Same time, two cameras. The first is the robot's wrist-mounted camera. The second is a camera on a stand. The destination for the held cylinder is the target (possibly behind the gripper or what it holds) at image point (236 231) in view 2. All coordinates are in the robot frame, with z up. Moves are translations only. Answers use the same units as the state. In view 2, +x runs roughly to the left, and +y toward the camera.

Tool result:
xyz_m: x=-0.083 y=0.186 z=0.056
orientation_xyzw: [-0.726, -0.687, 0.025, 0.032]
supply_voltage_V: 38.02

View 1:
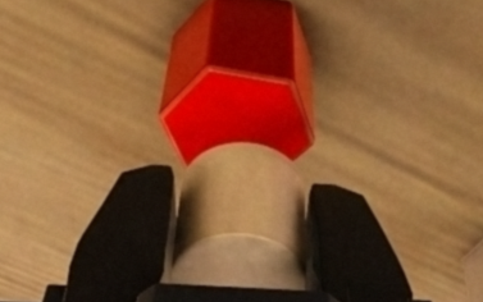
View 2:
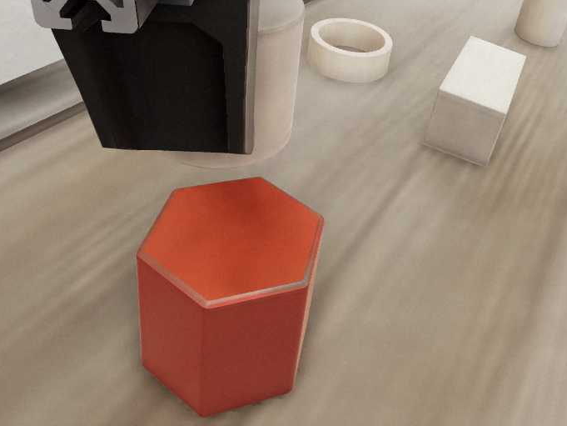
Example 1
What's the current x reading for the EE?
-0.083 m
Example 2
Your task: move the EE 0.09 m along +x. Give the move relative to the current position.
x=0.090 y=0.000 z=0.000
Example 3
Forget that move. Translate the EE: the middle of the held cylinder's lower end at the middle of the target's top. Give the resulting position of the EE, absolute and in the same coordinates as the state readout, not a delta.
x=-0.088 y=0.189 z=0.029
